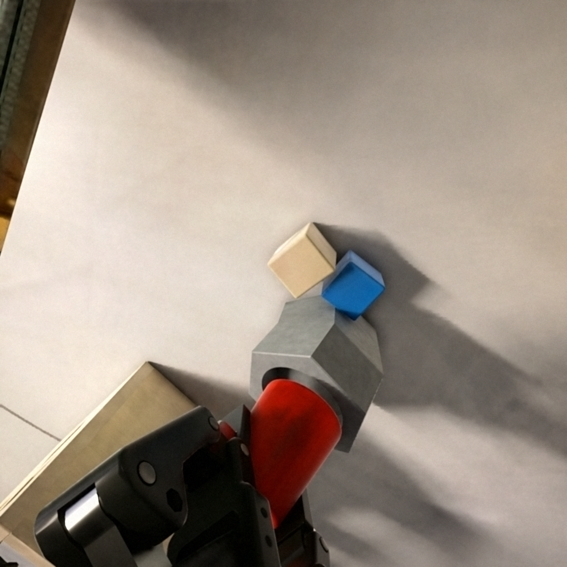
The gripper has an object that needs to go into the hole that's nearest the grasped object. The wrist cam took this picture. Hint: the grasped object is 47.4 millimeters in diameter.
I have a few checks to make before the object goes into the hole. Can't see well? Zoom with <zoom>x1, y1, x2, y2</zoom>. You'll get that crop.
<zoom>220, 310, 450, 540</zoom>
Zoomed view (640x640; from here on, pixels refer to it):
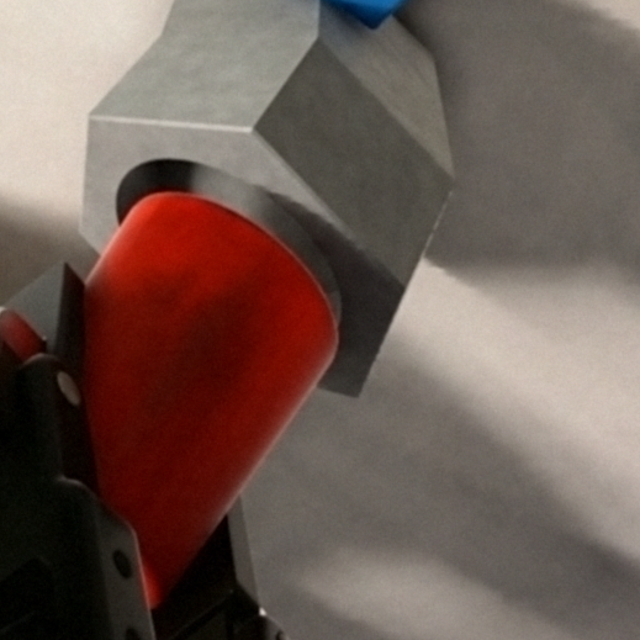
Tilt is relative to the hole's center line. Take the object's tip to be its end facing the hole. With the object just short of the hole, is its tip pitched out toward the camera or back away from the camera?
Out toward the camera
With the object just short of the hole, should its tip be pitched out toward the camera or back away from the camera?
Back away from the camera
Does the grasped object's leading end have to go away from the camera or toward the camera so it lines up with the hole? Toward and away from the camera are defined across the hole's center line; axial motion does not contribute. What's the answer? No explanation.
Away
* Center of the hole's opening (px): (221, 258)
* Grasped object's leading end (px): (230, 280)
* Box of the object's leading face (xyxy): [132, 188, 340, 368]
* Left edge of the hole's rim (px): (119, 184)
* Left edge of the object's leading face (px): (135, 208)
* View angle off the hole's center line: 57°
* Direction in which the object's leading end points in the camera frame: [0.54, -0.51, 0.67]
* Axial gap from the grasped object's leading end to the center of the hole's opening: 8.4 mm
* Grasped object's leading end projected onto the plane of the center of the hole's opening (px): (250, 249)
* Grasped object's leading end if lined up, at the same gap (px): (202, 288)
